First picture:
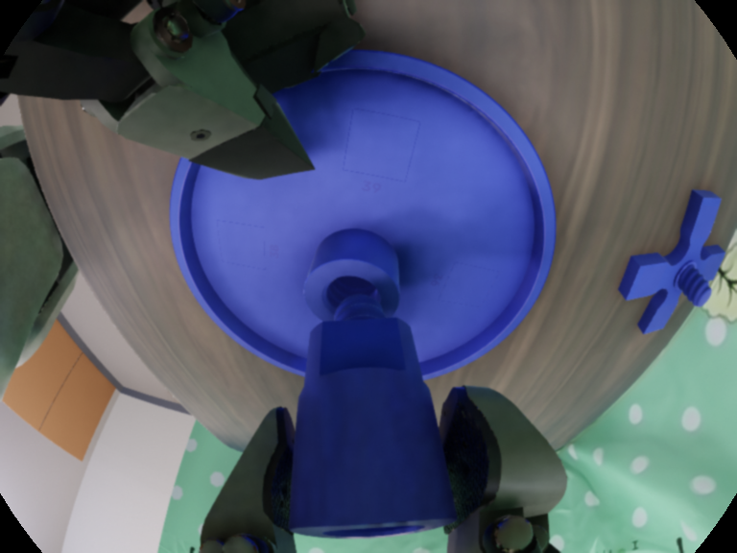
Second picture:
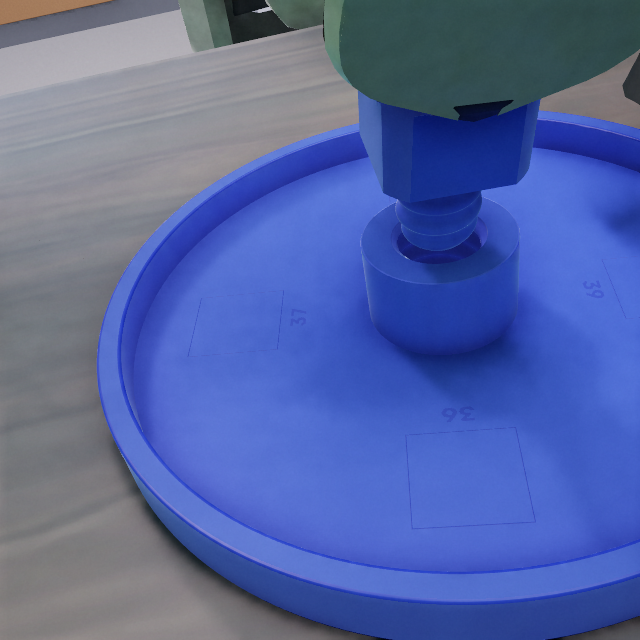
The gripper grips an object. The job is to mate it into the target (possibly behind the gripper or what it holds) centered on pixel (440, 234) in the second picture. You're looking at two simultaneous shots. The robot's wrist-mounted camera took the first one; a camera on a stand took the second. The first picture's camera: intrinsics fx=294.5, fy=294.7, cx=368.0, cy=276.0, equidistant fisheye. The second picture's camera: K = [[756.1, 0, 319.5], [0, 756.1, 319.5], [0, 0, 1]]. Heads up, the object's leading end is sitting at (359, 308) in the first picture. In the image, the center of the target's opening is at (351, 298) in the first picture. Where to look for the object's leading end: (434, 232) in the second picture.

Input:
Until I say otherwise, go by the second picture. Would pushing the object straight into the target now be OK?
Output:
Not yet. Swing the object's tail end 5 degrees left and 6 degrees away from the camera, pivoting on its leading end. Move the object 1.3 mm right and 4.2 mm away from the camera. Then guide it straight in.
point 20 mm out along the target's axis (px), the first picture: (346, 332)
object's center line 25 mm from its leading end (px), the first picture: (361, 351)
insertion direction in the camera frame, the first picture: [0.05, -0.62, 0.78]
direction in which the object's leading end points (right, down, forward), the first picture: [-0.06, -0.57, 0.82]
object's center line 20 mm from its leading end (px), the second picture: (438, 171)
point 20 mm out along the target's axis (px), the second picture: (436, 171)
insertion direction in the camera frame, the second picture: [0.15, 0.74, 0.65]
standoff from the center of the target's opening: 3.8 mm
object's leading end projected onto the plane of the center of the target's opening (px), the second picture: (435, 243)
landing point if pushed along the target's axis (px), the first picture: (359, 302)
